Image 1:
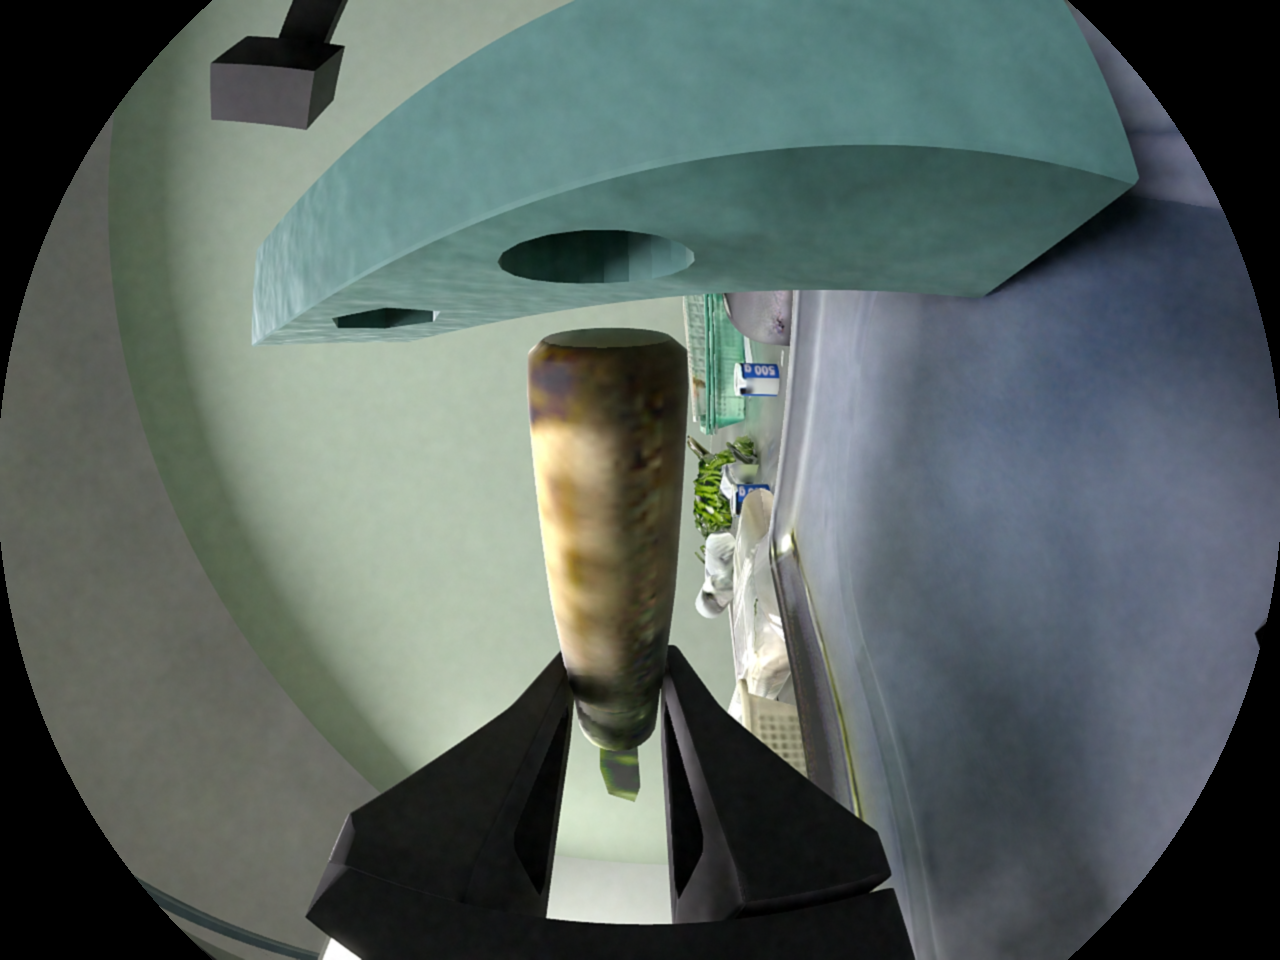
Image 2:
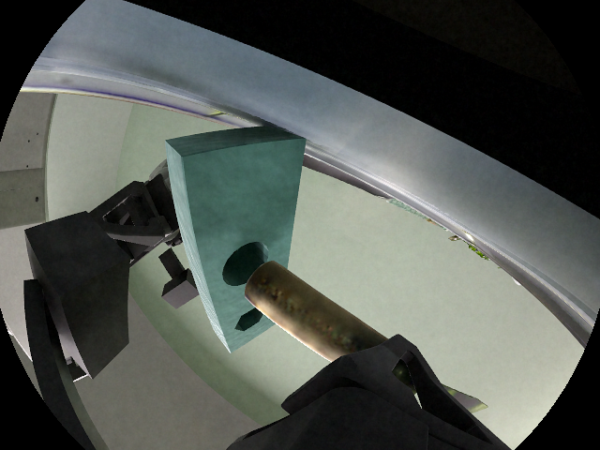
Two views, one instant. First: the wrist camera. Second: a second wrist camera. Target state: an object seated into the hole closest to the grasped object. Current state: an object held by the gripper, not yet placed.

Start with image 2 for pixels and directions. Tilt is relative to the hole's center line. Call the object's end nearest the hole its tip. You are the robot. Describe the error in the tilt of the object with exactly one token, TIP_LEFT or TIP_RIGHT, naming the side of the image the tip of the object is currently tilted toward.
TIP_LEFT
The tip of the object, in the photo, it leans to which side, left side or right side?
left
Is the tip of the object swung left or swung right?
It's swung left.
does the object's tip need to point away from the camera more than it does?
yes
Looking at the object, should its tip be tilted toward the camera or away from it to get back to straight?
away
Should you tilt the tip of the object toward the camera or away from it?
away
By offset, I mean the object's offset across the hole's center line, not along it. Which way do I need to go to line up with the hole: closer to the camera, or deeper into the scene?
Deeper into the scene.
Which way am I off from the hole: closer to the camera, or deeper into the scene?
Closer to the camera.
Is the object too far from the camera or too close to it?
Too close to the camera, by 3 mm.
